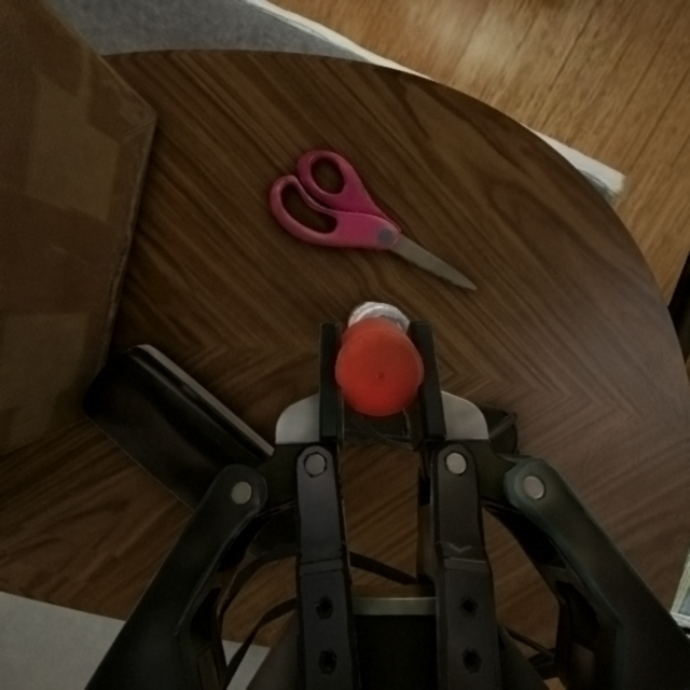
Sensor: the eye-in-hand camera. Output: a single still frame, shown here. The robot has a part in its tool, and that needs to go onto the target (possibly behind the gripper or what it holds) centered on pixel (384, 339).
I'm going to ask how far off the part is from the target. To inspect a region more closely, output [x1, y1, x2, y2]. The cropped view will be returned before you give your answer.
[290, 280, 410, 400]
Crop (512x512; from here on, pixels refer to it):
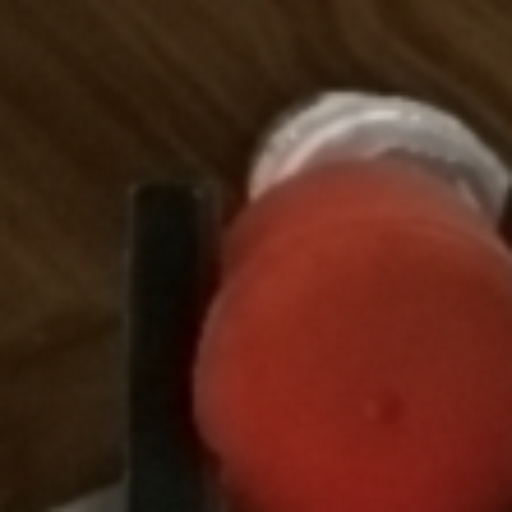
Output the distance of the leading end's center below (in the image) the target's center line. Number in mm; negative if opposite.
4.6
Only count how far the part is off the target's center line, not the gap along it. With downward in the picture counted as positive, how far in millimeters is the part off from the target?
+4.6 mm
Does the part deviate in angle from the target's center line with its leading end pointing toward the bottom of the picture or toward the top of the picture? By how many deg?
Up, 6°
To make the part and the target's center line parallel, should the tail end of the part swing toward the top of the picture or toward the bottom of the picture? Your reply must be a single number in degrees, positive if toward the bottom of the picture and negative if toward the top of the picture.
-6
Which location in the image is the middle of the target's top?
[406, 254]
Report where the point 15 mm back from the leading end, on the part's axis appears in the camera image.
[372, 362]
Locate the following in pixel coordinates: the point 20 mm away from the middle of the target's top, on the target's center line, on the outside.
[435, 284]
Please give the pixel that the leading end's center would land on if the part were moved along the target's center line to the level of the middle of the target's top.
[355, 307]
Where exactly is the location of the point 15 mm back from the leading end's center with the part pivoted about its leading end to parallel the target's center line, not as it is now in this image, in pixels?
[374, 342]
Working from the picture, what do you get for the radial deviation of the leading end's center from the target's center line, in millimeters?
6.3 mm
